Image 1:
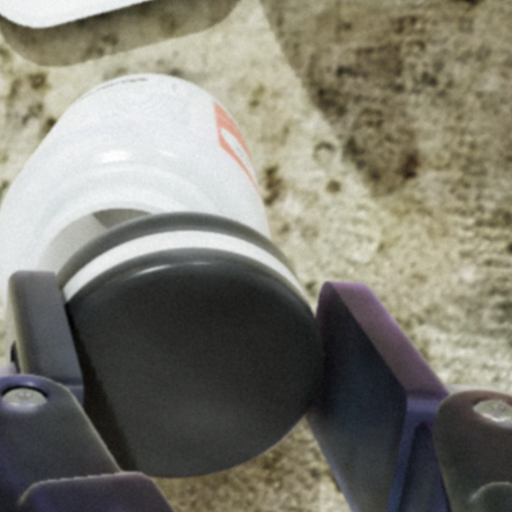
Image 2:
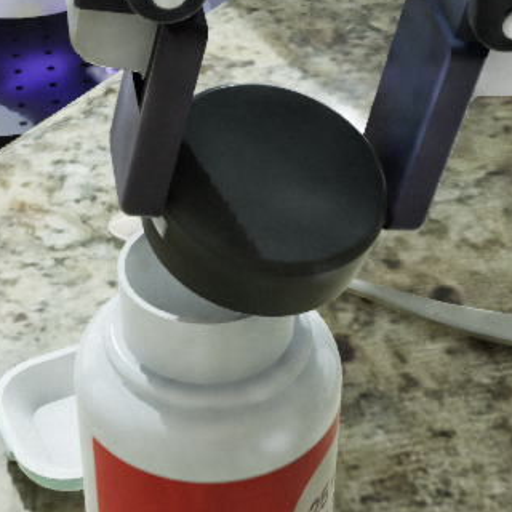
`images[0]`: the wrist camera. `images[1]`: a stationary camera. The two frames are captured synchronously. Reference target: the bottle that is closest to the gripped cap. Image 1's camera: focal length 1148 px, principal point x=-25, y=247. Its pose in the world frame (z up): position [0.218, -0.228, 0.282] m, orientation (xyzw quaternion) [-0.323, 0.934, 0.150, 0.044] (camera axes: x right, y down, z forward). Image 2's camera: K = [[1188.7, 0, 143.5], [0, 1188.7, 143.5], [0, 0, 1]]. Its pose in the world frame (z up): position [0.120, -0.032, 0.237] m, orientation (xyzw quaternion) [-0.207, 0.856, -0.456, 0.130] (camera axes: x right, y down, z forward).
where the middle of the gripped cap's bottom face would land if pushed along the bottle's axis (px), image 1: x=172, y=303
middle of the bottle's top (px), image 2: x=205, y=264
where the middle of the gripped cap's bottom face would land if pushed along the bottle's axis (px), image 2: x=251, y=261

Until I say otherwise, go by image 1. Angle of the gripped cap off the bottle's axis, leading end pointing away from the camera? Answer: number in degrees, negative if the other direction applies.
-17

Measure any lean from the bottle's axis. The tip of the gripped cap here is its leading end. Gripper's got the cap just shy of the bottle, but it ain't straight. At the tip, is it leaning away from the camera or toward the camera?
Toward

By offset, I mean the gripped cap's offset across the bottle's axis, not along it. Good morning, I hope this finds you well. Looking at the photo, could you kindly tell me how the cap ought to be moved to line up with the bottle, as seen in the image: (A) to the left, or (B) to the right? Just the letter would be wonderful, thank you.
A

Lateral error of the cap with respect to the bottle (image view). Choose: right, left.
Right
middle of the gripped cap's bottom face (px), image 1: x=171, y=321
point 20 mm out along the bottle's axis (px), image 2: x=205, y=171
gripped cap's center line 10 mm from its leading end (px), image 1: x=180, y=362
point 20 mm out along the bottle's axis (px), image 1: x=113, y=336
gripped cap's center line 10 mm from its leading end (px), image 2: x=266, y=184
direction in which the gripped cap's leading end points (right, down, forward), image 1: [0.01, -0.54, 0.84]
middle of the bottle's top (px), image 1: x=121, y=296
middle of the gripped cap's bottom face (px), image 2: x=252, y=219

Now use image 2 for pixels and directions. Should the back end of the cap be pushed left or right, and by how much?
Left, 13°

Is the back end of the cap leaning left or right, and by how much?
Right, 13°
